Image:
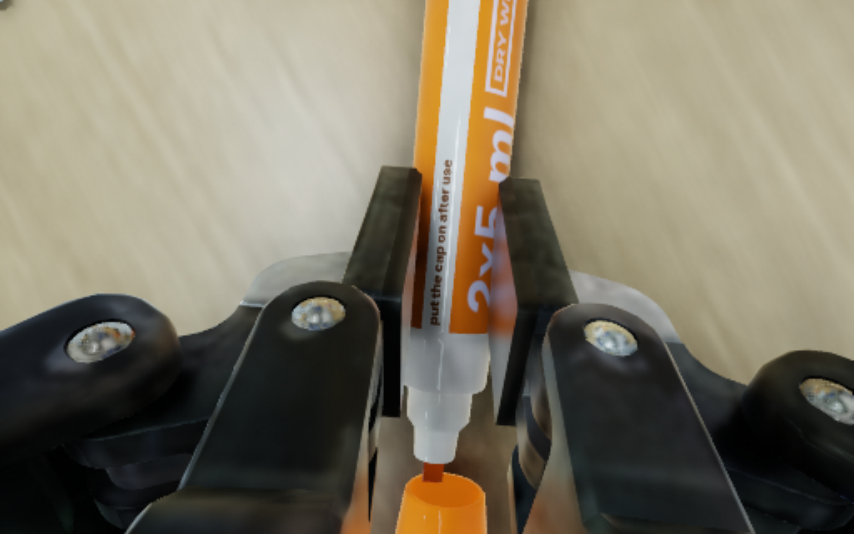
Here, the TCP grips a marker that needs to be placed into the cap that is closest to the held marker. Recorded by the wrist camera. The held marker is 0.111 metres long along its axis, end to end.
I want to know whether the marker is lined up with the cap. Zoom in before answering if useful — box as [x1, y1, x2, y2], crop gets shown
[300, 264, 570, 534]
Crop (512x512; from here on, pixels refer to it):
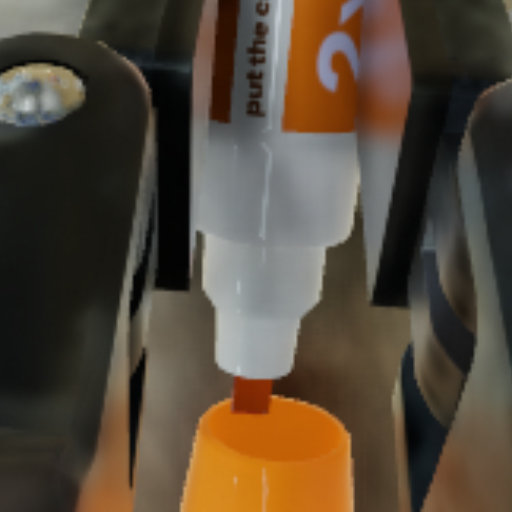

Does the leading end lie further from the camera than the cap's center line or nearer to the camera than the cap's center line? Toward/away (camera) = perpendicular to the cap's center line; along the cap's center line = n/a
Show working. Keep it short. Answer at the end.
Leading end at (248, 420), cap at (274, 428)
Gap along the axis ≈ 1.3 mm
Pushed straight in, it lands at (246, 434)
Its miss has a component of 9.6 px nearer to the camera
Scale that way ≈ 4.88 px/mm
Offset = 9.6 / 4.88 = 2.0 mm
Answer: Nearer

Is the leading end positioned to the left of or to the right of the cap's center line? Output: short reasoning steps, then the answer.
Leading end at (248, 420), cap at (274, 428)
Gap along the axis ≈ 1.3 mm
Pushed straight in, it lands at (246, 434)
Its miss has a component of 27.2 px to the left
Scale that way ≈ 10.31 px/mm
Offset = 27.2 / 10.31 = 2.6 mm
Answer: Left
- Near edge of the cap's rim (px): (272, 461)
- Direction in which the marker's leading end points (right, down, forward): [-0.09, 1.00, 0.02]
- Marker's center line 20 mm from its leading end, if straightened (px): (266, 215)
